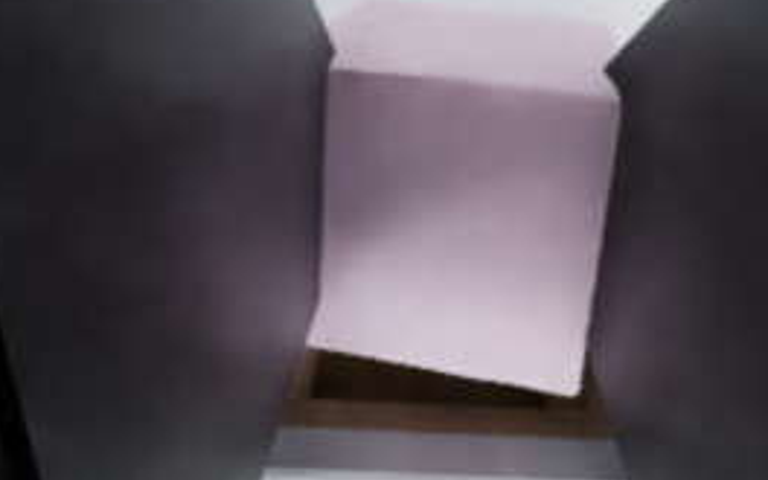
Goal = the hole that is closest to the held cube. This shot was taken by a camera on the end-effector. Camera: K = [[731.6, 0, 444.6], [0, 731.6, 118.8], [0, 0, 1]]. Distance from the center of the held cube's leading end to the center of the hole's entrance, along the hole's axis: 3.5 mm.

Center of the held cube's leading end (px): (449,287)
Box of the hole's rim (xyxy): [273, 230, 593, 411]
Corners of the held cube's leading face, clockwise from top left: (359,209), (583,245), (579,402), (272,343)
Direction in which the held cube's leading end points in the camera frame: [-0.07, 0.93, 0.36]
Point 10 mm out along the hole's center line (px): (440,243)
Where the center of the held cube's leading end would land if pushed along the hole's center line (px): (447,309)
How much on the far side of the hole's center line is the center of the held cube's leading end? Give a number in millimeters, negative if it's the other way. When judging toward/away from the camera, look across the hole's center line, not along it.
-0.5
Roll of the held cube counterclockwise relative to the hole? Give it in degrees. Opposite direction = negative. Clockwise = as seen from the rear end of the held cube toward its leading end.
-11
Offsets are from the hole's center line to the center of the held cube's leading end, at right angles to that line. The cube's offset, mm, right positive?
1.5 mm
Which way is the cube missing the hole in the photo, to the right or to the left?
It's missing it to the right.
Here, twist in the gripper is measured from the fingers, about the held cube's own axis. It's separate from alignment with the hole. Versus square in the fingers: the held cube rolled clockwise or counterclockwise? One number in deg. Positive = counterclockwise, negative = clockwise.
-11
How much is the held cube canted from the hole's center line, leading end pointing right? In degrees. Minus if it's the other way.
-1
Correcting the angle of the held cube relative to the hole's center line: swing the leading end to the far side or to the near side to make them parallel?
Far side
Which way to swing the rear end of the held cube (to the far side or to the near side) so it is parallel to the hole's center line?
Near side
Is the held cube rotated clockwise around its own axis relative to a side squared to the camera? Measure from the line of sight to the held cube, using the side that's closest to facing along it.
Yes
